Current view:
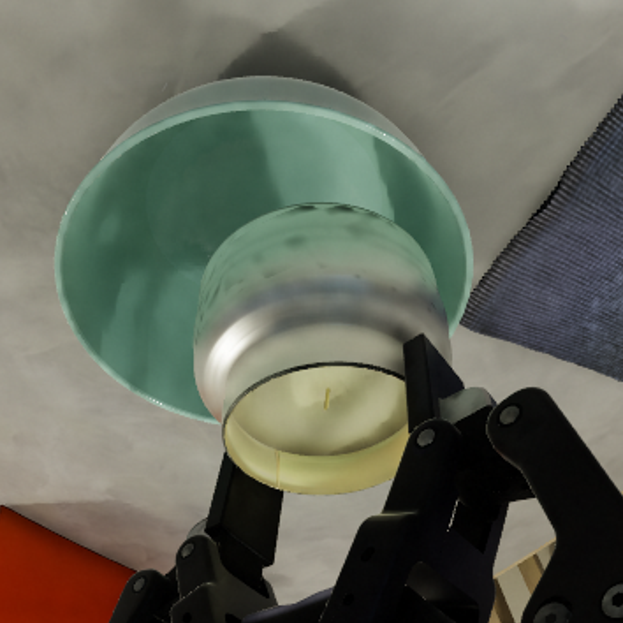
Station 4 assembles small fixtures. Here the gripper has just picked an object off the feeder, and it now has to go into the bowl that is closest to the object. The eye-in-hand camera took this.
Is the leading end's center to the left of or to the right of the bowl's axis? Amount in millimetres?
19 mm right
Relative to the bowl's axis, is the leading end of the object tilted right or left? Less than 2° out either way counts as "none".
none
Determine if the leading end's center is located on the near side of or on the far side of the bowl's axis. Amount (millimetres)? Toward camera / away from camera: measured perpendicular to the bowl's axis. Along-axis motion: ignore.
3 mm to the near side
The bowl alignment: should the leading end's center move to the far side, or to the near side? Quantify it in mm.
3 mm to the far side
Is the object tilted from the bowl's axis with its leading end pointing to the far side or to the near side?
Far side
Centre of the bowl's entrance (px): [263, 300]
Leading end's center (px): [317, 299]
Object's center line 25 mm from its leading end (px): [322, 350]
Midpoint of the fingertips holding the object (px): [337, 403]
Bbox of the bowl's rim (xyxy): [61, 110, 465, 425]
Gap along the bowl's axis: 5 mm
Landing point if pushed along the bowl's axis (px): [316, 290]
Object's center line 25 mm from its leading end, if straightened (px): [323, 352]
